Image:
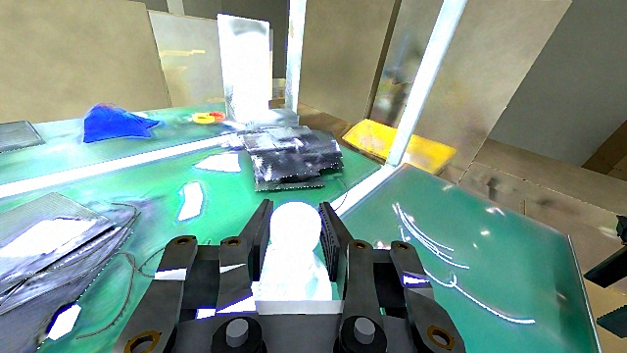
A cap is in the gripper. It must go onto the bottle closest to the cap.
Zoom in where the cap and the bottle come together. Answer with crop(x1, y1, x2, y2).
crop(250, 210, 350, 310)
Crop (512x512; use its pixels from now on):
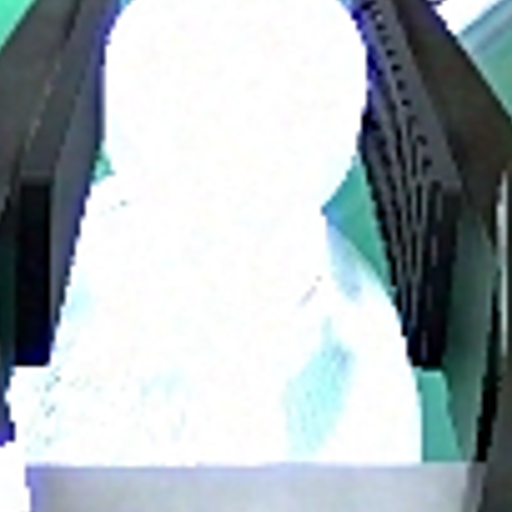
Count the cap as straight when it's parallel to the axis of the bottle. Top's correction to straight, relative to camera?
11° away from the camera.
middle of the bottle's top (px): (232, 234)
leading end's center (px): (232, 122)
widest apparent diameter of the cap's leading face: 251 px
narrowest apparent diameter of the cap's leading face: 226 px
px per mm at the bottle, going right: 6.4
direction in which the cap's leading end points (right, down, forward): [-0.11, 0.70, 0.70]
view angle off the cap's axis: 30 degrees
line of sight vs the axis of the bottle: 35 degrees
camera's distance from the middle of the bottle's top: 17.9 cm
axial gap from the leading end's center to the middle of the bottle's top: 25.7 mm
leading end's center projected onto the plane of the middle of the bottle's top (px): (218, 231)
